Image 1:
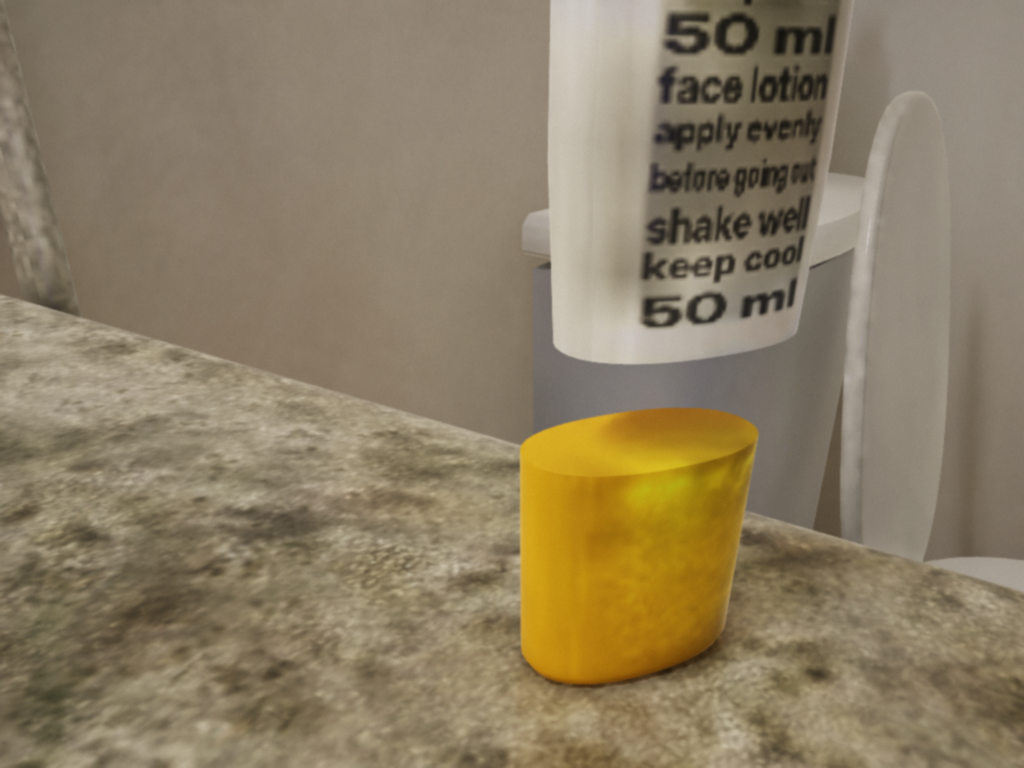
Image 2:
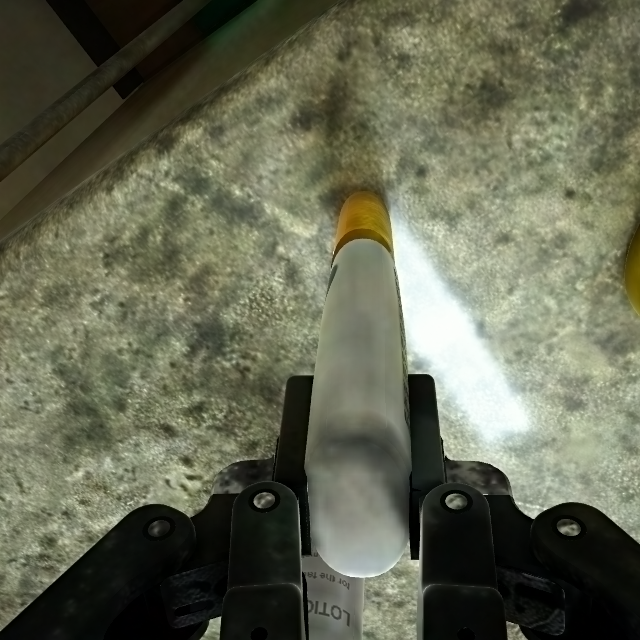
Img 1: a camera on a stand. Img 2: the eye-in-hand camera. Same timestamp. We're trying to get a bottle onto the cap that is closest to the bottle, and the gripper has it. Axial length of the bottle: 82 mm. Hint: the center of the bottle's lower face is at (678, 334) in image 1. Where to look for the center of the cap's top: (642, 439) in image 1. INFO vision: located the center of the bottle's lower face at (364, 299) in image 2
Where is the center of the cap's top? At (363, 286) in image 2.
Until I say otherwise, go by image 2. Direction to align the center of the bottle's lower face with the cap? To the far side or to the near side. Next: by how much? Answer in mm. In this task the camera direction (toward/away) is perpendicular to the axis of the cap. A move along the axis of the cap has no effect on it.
far side, 4.2 mm
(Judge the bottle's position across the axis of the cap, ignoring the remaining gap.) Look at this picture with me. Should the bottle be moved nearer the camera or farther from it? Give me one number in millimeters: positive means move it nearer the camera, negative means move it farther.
-4.2 mm
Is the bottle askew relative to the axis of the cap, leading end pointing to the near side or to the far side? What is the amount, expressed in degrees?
near side, 1°
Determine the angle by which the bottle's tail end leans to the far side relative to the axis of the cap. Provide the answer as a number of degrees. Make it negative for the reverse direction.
+1
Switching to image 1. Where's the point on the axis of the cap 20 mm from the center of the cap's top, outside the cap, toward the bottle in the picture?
(654, 308)
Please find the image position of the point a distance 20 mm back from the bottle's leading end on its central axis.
(690, 193)
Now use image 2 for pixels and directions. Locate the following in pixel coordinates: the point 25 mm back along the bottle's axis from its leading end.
(363, 348)
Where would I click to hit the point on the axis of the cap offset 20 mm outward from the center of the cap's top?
(362, 319)
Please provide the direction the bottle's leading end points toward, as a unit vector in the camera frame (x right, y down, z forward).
[0.06, -0.53, 0.85]
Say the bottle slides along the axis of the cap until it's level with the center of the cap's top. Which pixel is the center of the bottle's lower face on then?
(365, 274)
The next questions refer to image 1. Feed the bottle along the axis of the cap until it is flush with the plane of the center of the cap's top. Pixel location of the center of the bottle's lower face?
(668, 436)
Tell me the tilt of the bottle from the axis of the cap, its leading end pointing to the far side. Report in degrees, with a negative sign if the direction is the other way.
0
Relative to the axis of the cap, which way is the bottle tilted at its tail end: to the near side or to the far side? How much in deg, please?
0°
